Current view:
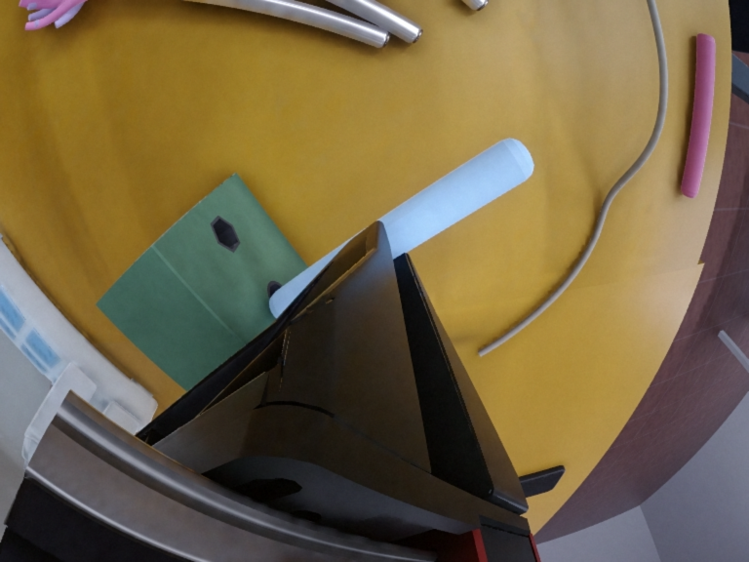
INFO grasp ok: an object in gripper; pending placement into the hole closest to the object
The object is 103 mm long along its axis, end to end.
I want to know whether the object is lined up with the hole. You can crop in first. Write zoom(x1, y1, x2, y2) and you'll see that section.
zoom(230, 260, 350, 380)
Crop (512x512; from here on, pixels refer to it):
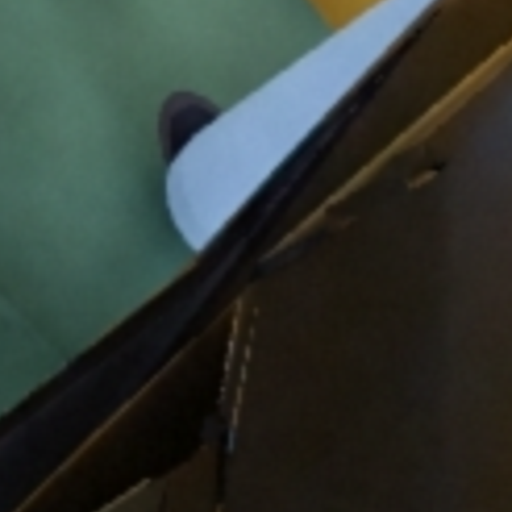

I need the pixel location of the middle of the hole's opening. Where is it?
(217, 170)

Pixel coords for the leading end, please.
(212, 213)

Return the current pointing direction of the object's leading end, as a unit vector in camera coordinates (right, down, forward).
[-0.78, 0.47, 0.41]

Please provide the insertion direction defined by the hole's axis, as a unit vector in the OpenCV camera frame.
[-0.86, 0.44, 0.25]

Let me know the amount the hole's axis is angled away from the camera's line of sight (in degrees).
60°

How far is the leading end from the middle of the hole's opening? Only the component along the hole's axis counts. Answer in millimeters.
2.4 mm

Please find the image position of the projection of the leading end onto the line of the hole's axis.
(235, 160)

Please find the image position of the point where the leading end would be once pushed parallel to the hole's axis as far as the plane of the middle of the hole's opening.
(193, 224)

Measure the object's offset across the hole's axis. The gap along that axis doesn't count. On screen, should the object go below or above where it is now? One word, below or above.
above

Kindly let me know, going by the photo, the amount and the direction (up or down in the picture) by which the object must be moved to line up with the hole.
Up, 3.4 mm

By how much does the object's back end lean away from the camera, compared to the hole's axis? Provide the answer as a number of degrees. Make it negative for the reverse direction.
-9

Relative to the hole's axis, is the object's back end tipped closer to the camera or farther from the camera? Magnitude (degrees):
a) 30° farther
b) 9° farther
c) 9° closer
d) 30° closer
c

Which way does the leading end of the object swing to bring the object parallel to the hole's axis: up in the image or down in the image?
up

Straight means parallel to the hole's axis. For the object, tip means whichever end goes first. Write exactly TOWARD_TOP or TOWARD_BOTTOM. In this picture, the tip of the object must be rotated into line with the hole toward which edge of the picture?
TOWARD_TOP

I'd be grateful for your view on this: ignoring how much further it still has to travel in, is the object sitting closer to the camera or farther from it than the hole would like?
closer

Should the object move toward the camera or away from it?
away
